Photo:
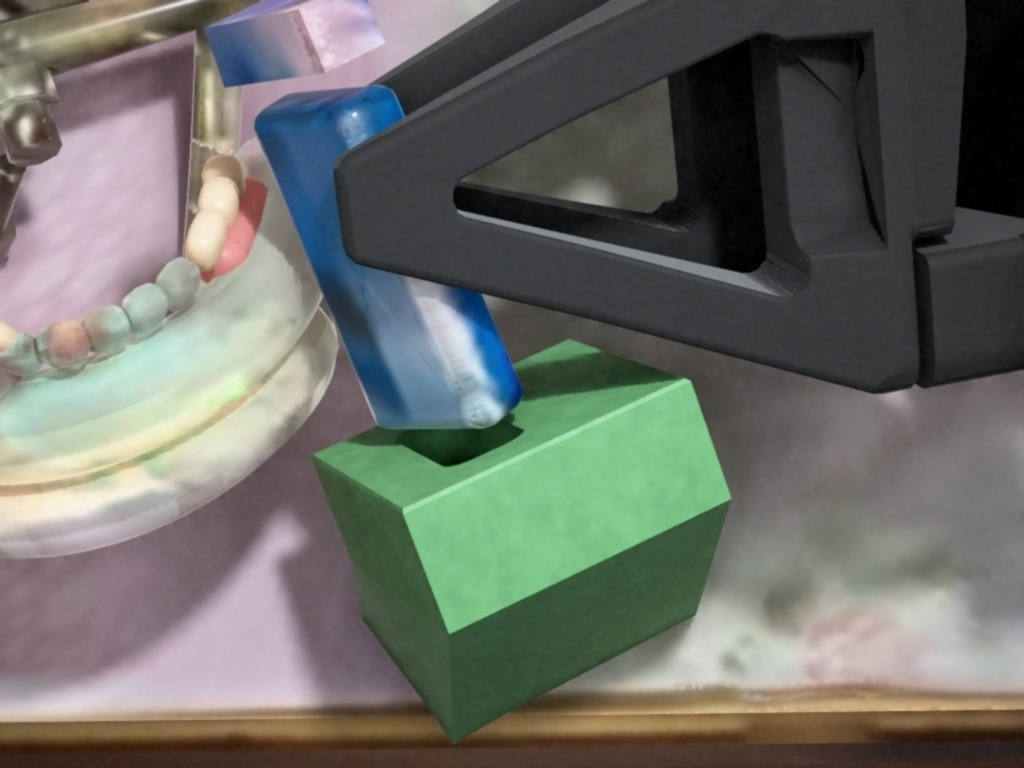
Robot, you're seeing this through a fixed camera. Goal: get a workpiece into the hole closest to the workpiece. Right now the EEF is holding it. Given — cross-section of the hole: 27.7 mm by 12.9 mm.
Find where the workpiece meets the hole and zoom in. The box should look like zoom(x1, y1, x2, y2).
zoom(140, 0, 760, 620)
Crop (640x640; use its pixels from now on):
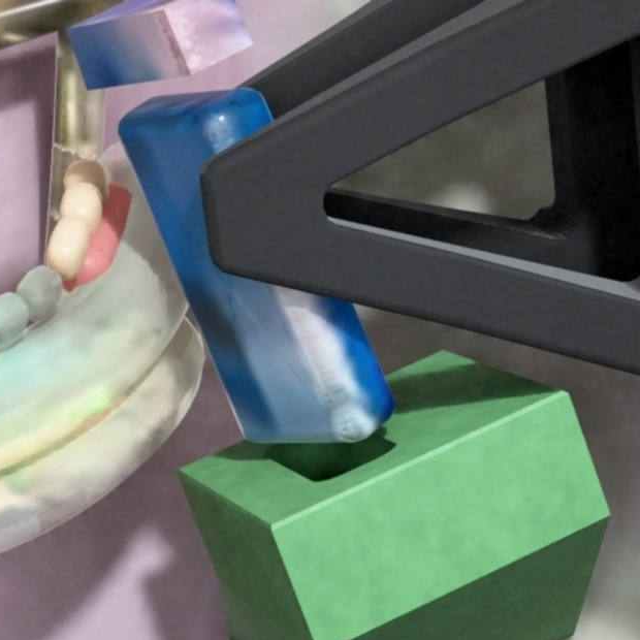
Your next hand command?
Twist the workpiece 24 degrees clockwise, as seen from its tail end. Then guide it straight in.
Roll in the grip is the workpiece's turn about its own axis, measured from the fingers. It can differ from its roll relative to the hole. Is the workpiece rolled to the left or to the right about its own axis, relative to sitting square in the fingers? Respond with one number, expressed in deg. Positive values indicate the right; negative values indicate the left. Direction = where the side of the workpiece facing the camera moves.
31
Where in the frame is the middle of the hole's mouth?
(328, 449)
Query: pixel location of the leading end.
(322, 435)
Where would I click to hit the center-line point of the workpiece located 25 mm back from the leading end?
(257, 273)
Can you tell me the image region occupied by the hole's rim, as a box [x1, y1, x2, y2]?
[265, 419, 393, 481]
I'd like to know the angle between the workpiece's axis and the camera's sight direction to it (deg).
74
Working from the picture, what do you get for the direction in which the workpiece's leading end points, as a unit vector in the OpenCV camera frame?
[0.35, 0.89, 0.28]
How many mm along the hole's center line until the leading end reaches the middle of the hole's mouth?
2.2 mm
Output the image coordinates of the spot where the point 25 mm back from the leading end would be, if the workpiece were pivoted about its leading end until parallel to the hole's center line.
(261, 271)
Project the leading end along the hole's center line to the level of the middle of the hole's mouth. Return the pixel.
(328, 449)
